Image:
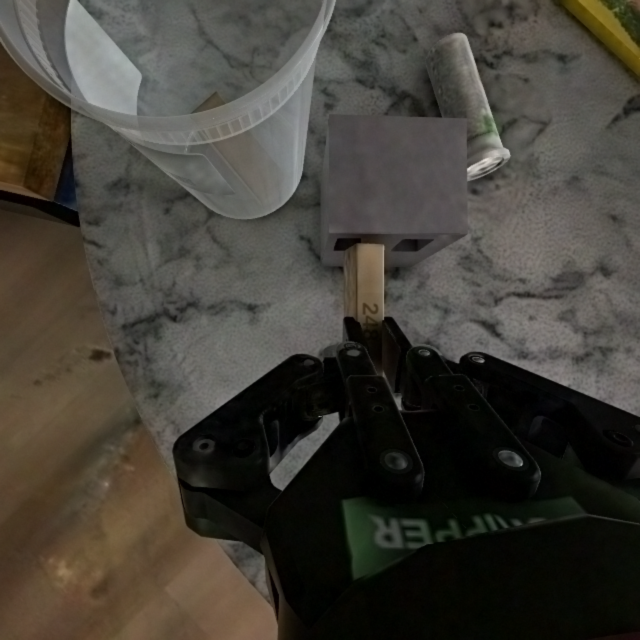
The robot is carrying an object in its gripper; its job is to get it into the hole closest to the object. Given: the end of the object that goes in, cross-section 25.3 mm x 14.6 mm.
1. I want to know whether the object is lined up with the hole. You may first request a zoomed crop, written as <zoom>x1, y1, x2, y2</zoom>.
<zoom>290, 190, 450, 350</zoom>
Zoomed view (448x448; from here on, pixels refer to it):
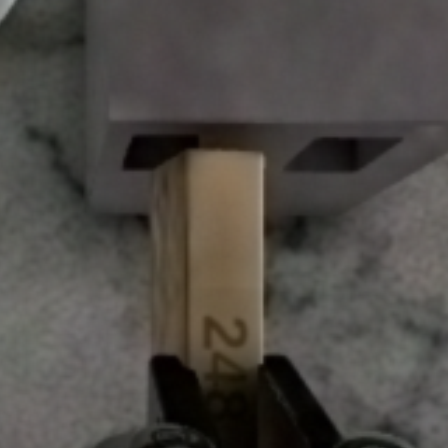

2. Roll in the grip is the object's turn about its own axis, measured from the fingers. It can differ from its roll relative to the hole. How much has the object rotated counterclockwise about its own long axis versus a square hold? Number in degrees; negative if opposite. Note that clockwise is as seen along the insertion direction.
-7

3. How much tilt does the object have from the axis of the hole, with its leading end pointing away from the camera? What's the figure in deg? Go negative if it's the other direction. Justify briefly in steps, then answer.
If it were straight, the object would be seen about 76° from end-on
It's seen about 80° from end-on
Its rear end leans 80 - 76 = 4° away from the camera, so its leading end points towards the camera
So: -4

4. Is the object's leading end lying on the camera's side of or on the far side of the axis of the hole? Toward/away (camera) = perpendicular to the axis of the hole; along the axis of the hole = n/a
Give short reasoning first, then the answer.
Leading end at (203, 161), hole at (168, 154)
Gap along the axis ≈ 3.4 mm
Pushed straight in, it lands at (203, 143)
Its miss has a component of 10.0 px towards the camera
Scale that way ≈ 1.36 px/mm
Offset = 10.0 / 1.36 = 7.4 mm
So: Camera's side

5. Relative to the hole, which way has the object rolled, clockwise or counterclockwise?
Clockwise
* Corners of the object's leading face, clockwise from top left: (148, 170), (185, 147), (265, 150), (218, 173)
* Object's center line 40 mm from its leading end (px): (200, 379)
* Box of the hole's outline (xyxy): [120, 134, 223, 170]
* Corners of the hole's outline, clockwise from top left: (132, 134), (223, 135), (198, 170), (120, 169)
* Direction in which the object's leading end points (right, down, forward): [0.01, -1.00, -0.04]
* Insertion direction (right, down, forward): [0.00, -1.00, 0.03]
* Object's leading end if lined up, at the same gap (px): (168, 171)
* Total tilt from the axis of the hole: 4°
